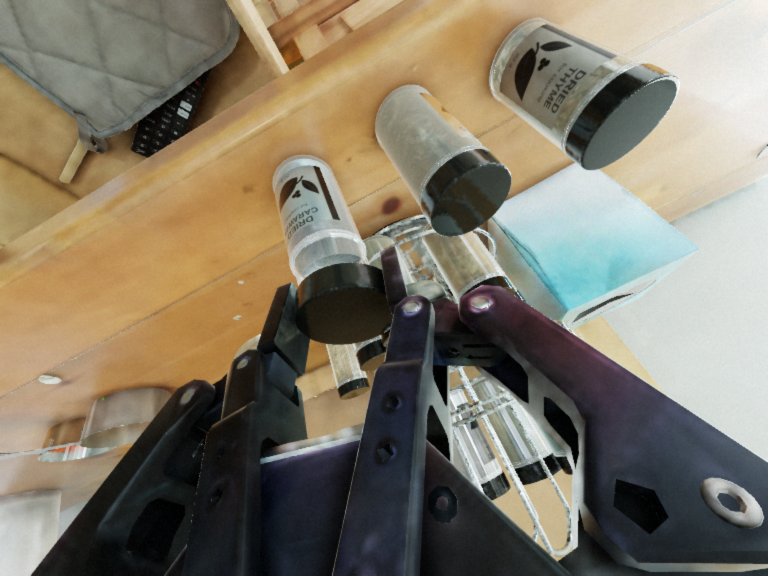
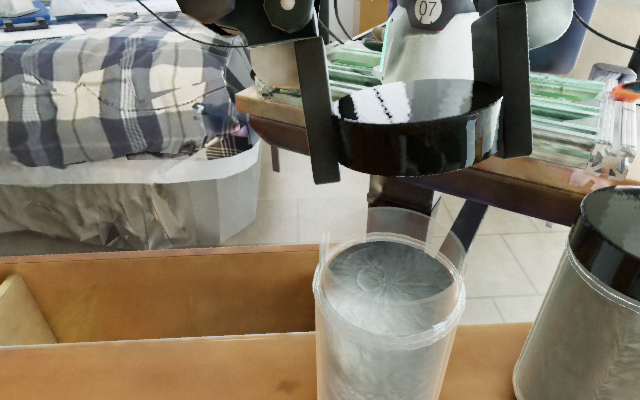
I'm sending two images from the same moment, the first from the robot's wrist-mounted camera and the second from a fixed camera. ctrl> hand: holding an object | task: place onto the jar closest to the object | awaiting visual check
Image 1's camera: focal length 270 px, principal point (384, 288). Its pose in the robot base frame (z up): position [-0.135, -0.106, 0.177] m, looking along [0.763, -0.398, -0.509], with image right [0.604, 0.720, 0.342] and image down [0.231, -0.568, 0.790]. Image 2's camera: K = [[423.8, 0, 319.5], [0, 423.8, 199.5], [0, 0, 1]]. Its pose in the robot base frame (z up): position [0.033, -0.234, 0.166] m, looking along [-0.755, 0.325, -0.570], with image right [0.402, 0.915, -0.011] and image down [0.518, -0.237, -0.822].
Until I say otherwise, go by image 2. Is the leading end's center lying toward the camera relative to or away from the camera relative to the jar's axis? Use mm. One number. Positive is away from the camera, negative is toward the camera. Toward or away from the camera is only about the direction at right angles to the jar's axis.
16.5
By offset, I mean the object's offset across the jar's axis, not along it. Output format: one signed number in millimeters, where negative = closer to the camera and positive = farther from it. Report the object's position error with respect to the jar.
16.5
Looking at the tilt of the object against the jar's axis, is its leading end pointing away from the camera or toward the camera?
Toward
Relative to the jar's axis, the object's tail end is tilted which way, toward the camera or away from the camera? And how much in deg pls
Away, 6°
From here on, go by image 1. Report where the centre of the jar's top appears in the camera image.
(335, 277)
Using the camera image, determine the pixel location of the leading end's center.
(346, 296)
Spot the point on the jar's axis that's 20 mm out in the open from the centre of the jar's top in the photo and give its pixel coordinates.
(345, 307)
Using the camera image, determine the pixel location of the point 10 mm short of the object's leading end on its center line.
(348, 315)
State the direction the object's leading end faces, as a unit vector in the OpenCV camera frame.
[-0.18, -0.77, 0.61]
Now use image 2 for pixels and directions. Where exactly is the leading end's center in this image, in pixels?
(414, 143)
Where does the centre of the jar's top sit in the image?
(391, 248)
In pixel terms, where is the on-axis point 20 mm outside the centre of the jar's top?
(398, 187)
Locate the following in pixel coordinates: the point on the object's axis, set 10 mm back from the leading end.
(412, 107)
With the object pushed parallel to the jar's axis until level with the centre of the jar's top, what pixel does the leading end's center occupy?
(404, 214)
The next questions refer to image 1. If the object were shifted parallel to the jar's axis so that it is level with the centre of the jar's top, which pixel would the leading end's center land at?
(333, 257)
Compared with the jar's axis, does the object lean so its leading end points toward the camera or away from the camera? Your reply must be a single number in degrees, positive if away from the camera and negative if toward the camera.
6
